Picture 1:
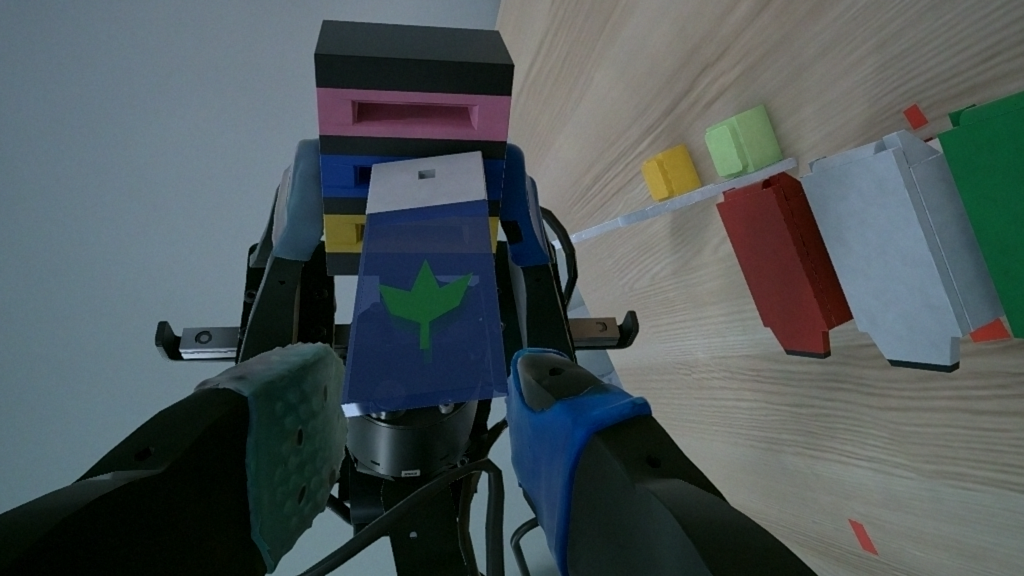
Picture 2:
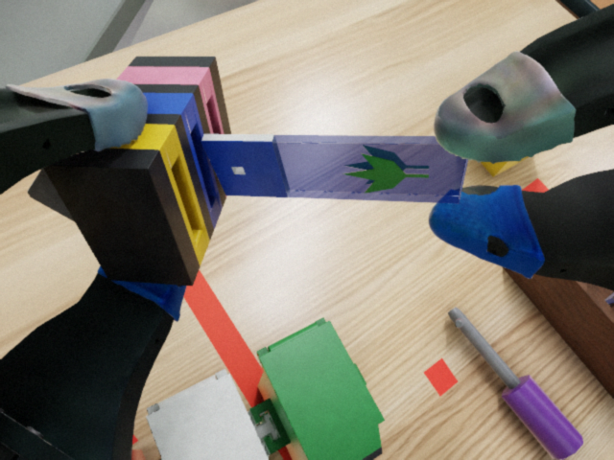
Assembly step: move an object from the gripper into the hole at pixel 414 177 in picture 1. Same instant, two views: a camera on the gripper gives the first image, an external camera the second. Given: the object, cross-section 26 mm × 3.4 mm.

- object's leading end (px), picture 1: (428, 163)
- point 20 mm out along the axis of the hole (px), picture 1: (417, 219)
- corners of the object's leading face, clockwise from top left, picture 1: (372, 163), (481, 150), (482, 162), (375, 176)
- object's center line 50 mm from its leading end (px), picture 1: (426, 295)
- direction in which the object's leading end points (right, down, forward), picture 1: [-0.09, -0.62, 0.78]
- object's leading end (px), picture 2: (215, 166)
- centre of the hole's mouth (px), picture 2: (204, 167)
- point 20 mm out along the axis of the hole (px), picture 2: (268, 169)
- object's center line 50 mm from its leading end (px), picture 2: (373, 170)
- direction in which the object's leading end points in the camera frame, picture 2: [-0.98, -0.05, 0.21]
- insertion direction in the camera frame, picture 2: [-0.99, -0.05, 0.14]
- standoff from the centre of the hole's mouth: 1.4 mm
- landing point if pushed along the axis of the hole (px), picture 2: (210, 166)
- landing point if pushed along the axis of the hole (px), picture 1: (427, 160)

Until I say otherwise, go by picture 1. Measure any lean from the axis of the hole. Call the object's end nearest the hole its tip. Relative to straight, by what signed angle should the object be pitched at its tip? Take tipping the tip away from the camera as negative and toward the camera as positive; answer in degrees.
-3°

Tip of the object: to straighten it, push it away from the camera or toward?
Away

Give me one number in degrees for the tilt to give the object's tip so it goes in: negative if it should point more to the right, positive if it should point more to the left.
+3°

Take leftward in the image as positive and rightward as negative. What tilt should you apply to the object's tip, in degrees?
3°

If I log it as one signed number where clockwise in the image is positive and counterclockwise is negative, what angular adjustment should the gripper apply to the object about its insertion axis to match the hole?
11°

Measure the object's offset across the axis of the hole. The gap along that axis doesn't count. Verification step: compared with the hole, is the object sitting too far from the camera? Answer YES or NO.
NO

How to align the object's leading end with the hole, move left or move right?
left

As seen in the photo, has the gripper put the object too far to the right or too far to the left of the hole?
It has put it too far to the right.

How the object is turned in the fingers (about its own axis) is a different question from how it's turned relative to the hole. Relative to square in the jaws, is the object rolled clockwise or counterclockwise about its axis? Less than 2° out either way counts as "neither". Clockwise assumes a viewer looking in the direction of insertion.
counterclockwise
